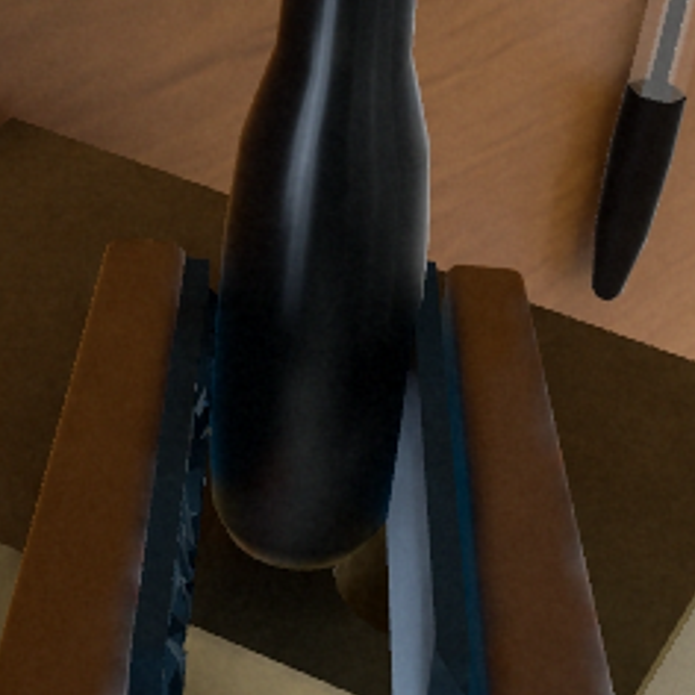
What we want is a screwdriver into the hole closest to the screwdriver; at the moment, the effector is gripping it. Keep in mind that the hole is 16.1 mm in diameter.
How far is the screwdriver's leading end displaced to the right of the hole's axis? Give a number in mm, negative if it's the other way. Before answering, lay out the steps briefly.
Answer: Leading end at [298, 532], hole at [433, 576]
Gap along the axis ≈ 2.8 mm
Pushed straight in, it lands at [296, 559]
Its miss has a component of 139.0 px to the left
Scale that way ≈ 12.32 px/mm
Offset = 139.0 / 12.32 = 11.3 mm
Answer: -11.3

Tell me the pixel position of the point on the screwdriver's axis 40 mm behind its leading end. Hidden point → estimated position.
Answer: [339, 100]

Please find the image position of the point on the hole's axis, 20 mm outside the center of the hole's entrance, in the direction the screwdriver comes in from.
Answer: [460, 378]

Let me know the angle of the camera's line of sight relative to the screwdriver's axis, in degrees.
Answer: 50°

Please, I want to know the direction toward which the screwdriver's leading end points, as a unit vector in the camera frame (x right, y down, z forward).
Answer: [-0.11, 0.86, 0.50]

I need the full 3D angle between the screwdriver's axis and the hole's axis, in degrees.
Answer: 1°
